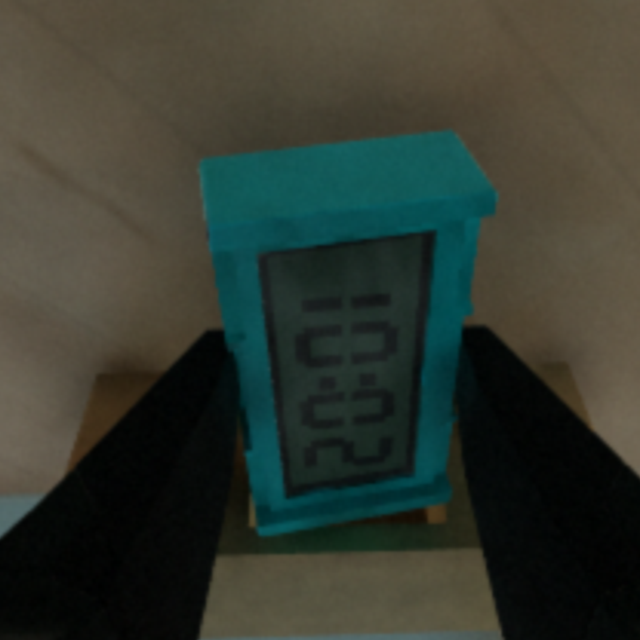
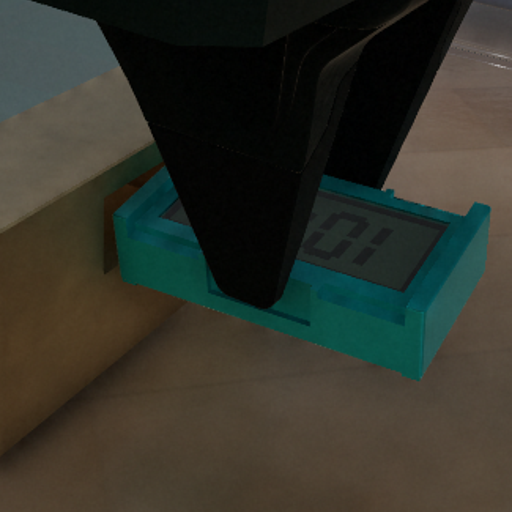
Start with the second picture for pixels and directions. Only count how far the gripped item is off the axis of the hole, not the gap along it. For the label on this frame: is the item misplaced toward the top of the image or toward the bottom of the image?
Top
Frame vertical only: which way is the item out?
Toward the top
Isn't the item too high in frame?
Yes
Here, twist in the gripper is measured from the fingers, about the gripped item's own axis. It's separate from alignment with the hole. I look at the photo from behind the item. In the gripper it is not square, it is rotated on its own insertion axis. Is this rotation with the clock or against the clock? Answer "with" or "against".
against
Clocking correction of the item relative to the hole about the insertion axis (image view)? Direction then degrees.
CW 10 deg
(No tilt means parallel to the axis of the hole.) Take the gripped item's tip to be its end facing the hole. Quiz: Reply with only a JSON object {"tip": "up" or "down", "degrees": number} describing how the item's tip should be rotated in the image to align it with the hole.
{"tip": "up", "degrees": 2}
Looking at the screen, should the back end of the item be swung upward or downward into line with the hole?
downward
